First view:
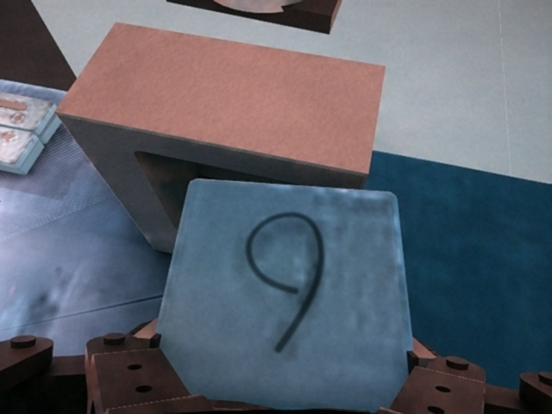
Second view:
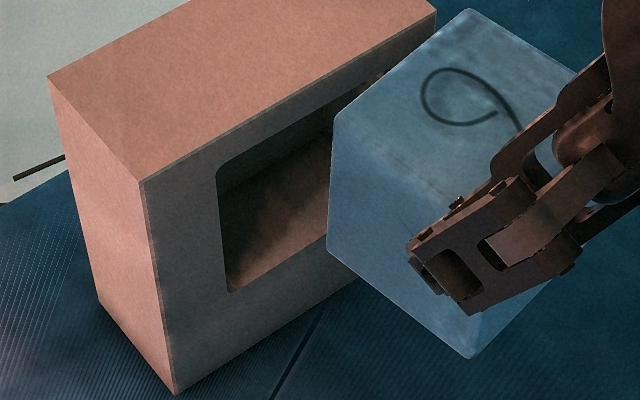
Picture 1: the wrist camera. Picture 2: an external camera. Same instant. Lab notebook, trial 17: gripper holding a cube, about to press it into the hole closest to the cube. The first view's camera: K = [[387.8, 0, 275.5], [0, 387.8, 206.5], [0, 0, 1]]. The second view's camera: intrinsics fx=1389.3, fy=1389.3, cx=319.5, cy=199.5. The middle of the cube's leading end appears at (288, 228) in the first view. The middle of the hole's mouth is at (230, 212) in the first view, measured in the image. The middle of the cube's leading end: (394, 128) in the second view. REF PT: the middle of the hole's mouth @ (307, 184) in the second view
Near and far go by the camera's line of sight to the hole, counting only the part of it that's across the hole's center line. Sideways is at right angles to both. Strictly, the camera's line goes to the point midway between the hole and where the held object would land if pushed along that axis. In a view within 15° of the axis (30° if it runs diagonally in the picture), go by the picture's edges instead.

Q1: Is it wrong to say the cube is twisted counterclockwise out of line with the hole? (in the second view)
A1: Yes
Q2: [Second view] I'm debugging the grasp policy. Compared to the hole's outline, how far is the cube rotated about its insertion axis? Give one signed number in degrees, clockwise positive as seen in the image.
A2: 1.7°
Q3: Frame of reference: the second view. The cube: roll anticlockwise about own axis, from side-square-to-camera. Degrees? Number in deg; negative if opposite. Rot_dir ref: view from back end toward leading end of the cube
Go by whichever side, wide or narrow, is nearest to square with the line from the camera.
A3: -34.8
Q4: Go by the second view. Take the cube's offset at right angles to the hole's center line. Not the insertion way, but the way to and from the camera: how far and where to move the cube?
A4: 1.7 mm farther from the camera
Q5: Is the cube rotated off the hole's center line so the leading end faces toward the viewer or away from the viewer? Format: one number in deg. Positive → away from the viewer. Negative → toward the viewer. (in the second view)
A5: -5.6
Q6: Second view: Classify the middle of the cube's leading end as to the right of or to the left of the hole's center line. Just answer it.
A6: right
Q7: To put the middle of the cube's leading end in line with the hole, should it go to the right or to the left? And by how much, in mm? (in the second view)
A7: left, 34.5 mm
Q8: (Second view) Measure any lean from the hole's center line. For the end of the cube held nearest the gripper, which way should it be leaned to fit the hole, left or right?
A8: left
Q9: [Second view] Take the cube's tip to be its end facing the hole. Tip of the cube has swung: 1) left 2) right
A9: 1
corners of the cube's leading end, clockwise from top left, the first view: (189, 175), (399, 188), (355, 263), (214, 253)
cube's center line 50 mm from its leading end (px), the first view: (281, 357)
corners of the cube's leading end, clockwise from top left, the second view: (330, 115), (469, 1), (446, 139), (322, 249)
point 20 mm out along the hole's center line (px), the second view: (343, 221)
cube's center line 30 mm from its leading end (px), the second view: (462, 176)
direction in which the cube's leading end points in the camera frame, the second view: [-0.74, -0.55, 0.39]
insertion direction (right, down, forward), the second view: [-0.61, -0.64, 0.47]
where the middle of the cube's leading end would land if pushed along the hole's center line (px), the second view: (376, 112)
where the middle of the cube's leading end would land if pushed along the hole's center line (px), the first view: (293, 208)
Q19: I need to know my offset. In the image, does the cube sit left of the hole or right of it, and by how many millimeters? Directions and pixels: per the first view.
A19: Right of it, 26.5 mm
